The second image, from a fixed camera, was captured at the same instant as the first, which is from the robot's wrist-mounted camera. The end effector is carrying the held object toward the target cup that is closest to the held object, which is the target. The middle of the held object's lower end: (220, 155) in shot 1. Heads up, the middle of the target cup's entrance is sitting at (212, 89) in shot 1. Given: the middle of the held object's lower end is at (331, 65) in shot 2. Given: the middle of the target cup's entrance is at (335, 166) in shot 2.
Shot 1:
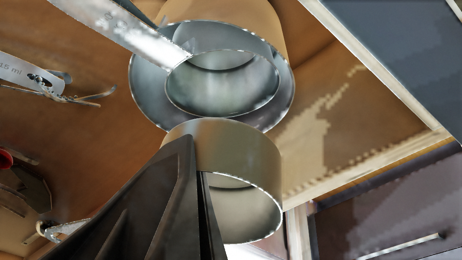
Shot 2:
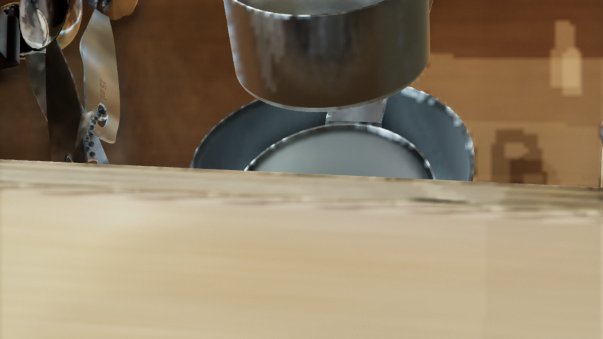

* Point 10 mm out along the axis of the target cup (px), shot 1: (211, 104)
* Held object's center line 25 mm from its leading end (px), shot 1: (213, 203)
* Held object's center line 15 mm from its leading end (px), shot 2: (327, 16)
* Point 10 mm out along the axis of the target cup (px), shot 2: (333, 139)
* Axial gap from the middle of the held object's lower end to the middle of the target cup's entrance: 0.040 m
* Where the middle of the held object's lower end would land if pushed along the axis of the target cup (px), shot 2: (341, 178)
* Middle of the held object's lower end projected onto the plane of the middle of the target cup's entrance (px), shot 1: (224, 93)
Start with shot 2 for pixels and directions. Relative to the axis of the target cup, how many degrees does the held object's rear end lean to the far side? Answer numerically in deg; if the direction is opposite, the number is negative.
+5
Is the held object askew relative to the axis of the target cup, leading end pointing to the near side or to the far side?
Near side
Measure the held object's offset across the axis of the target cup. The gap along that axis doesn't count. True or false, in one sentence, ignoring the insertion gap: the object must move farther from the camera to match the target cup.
True, it must move farther from the camera.
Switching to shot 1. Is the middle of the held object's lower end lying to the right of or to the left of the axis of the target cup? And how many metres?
Right, 0.006 m
